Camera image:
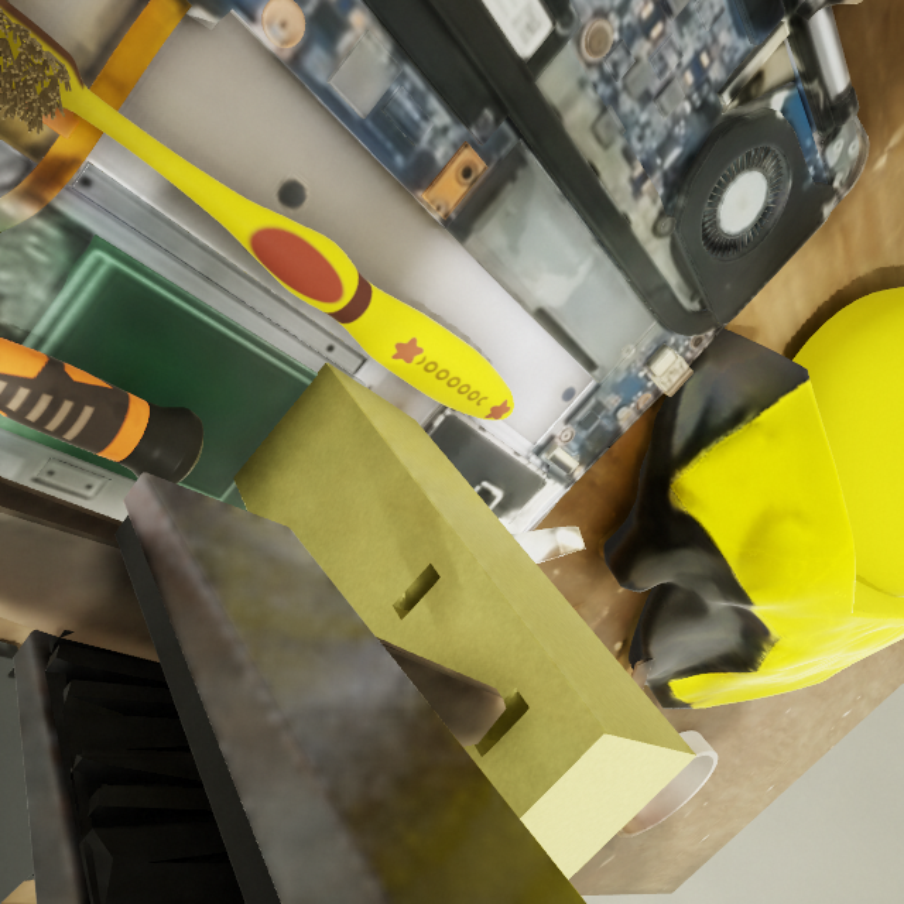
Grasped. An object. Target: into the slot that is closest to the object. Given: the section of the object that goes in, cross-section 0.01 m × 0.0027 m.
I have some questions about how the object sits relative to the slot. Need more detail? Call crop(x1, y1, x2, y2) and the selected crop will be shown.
crop(410, 610, 600, 800)
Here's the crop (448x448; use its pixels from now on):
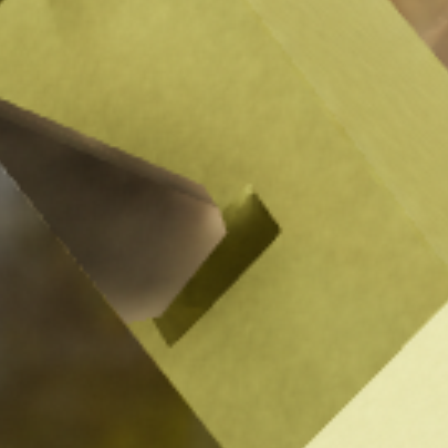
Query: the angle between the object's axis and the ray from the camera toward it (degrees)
42
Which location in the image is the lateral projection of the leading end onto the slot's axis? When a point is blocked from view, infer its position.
(179, 259)
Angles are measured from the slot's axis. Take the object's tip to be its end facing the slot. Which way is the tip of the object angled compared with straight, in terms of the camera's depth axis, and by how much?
Toward the camera, 8°
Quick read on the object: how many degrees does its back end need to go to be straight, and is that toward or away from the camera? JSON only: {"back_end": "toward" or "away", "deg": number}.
{"back_end": "toward", "deg": 8}
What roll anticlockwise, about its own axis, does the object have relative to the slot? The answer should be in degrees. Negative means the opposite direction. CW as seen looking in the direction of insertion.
5
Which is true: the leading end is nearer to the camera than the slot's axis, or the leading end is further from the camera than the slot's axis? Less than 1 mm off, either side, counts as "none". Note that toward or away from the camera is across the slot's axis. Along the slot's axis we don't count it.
none
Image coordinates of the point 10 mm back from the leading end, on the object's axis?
(85, 226)
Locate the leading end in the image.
(186, 262)
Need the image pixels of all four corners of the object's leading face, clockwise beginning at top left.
(220, 199), (236, 222), (152, 327), (137, 301)
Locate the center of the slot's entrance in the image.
(209, 265)
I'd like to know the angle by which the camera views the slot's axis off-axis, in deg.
34
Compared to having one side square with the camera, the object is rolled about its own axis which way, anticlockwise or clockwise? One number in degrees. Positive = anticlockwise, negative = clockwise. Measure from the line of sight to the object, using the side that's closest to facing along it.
-30
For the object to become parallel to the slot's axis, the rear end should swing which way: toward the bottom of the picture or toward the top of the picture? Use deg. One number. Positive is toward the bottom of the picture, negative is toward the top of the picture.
5
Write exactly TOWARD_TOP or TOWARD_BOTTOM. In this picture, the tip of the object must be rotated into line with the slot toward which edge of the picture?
TOWARD_TOP
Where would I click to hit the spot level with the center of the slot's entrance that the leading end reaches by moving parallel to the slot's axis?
(216, 269)
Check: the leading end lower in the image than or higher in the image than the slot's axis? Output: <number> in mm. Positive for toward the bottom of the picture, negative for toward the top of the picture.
0.1
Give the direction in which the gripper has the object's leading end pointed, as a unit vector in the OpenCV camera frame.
[0.67, 0.45, 0.59]
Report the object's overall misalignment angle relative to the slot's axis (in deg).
9
